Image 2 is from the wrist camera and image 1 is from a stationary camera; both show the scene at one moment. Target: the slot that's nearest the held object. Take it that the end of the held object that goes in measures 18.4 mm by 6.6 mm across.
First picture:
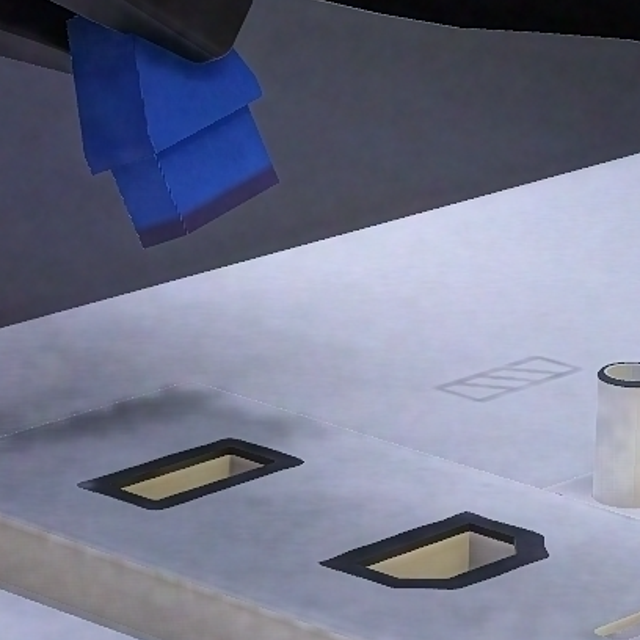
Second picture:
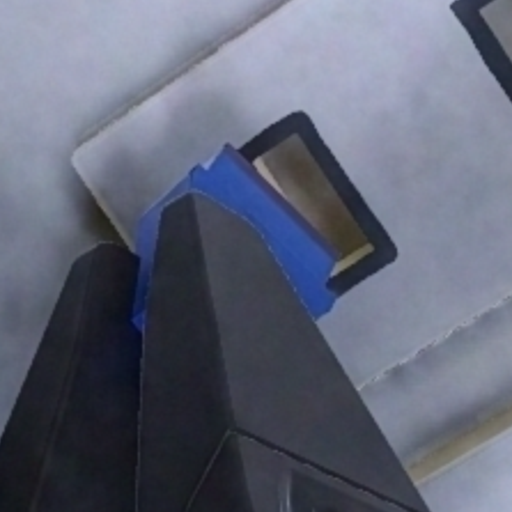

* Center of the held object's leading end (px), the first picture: (212, 215)
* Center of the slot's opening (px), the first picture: (193, 472)
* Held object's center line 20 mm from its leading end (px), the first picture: (141, 46)
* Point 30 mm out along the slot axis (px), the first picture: (196, 211)
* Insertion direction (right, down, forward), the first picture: [-0.02, 0.94, 0.33]
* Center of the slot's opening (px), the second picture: (313, 206)
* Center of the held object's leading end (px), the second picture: (266, 214)
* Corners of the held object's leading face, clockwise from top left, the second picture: (192, 174), (228, 141), (341, 254), (303, 283)
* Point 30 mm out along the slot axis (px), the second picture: (301, 239)
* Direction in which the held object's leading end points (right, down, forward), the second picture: [0.35, -0.50, 0.79]
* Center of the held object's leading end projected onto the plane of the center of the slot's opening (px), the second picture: (283, 186)
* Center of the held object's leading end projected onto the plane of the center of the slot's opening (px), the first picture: (209, 460)

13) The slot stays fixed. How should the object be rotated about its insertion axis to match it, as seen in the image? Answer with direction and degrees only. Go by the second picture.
clockwise 10 degrees

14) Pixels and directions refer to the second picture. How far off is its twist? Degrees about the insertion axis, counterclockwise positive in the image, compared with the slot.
+10

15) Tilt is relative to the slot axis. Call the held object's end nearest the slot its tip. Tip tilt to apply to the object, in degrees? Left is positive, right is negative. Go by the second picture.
+13°

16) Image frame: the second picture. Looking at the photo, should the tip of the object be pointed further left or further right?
It should be pointed further left.

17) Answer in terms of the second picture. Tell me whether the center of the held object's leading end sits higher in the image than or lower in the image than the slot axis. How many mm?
Higher, 3 mm

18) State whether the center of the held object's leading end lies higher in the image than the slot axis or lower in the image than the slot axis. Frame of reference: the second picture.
Higher

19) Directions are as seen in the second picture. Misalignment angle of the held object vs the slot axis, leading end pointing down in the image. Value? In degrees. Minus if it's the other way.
-21

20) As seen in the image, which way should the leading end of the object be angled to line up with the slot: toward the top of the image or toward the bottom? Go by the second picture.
bottom
